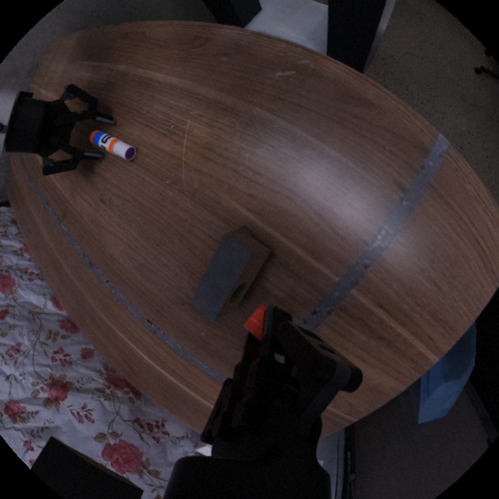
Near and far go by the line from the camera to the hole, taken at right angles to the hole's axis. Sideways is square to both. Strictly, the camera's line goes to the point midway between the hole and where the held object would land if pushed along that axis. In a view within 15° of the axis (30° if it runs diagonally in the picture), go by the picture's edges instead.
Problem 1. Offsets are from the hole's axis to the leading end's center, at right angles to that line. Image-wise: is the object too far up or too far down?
Too far down

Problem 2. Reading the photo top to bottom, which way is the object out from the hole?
Toward the bottom

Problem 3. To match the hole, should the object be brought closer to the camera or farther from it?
Farther
